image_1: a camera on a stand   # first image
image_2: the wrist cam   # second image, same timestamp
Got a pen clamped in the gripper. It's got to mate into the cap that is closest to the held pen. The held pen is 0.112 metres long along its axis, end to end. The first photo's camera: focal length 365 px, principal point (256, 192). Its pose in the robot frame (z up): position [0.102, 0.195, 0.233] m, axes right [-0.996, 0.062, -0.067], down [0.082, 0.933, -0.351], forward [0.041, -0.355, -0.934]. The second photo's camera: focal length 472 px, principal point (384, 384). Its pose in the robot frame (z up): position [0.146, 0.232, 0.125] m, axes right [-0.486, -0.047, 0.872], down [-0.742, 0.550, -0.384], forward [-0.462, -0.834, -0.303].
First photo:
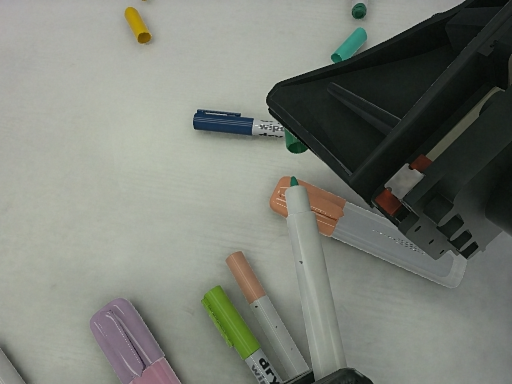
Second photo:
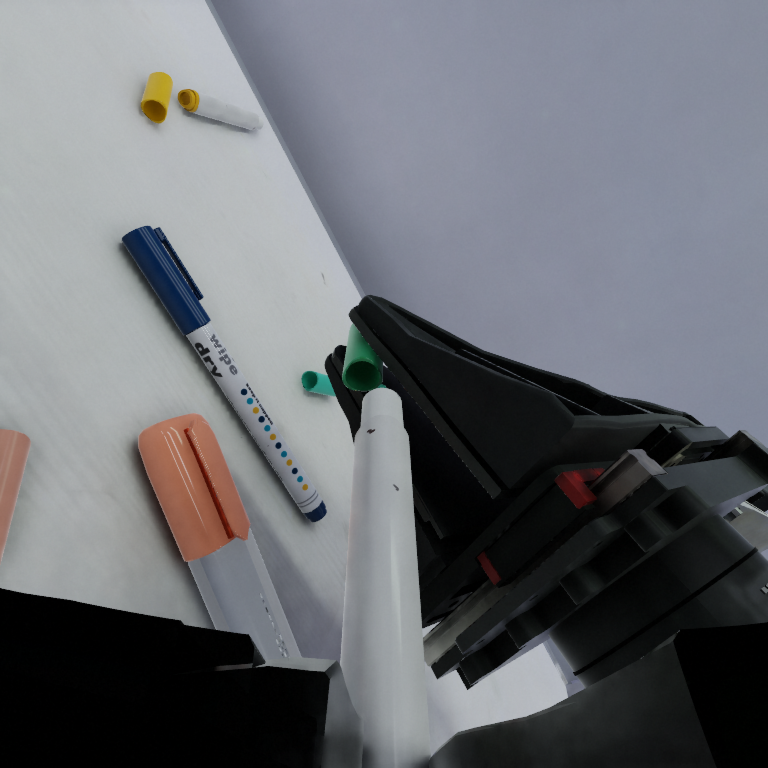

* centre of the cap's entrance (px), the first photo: (298, 147)
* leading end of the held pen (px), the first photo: (292, 176)
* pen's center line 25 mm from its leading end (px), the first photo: (303, 232)
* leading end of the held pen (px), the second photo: (381, 385)
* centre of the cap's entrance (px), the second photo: (362, 376)
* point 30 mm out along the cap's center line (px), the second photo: (357, 440)
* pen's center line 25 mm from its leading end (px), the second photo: (382, 458)
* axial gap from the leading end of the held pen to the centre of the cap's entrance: 19.4 mm
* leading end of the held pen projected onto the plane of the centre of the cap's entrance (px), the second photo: (382, 349)
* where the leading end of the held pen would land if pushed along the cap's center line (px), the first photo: (288, 137)
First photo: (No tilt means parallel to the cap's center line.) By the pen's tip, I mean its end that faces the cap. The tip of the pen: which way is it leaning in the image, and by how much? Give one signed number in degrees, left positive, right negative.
4°
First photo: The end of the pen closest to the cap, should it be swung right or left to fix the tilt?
It should be swung right.
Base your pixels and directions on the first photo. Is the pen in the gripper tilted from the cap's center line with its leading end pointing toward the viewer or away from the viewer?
toward
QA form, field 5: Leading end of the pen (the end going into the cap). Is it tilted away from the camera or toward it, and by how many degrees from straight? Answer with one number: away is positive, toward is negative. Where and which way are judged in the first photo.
-2°
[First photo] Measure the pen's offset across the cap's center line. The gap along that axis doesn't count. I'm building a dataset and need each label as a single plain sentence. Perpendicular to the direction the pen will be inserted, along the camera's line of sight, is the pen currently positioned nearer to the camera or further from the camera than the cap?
It is positioned nearer to the camera.
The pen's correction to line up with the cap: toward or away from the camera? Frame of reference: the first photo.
Away
